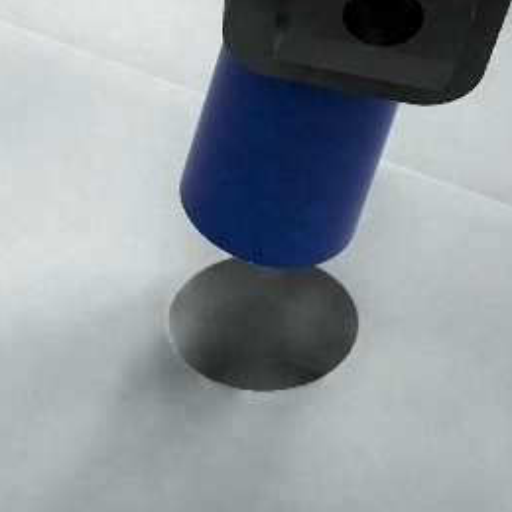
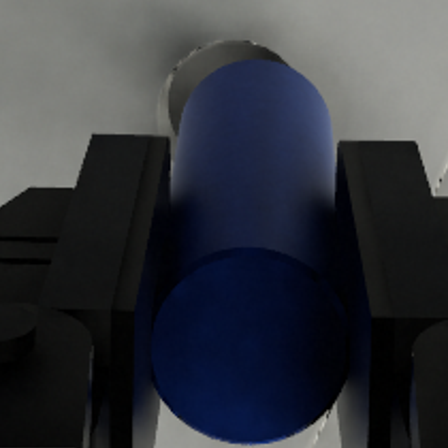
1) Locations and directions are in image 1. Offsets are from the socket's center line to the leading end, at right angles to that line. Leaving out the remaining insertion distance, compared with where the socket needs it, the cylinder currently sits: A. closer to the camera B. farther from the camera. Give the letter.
B
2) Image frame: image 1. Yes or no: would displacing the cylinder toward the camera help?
Yes
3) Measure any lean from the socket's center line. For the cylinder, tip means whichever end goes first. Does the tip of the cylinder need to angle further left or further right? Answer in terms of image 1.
Further right
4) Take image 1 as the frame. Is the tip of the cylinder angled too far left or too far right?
Too far left
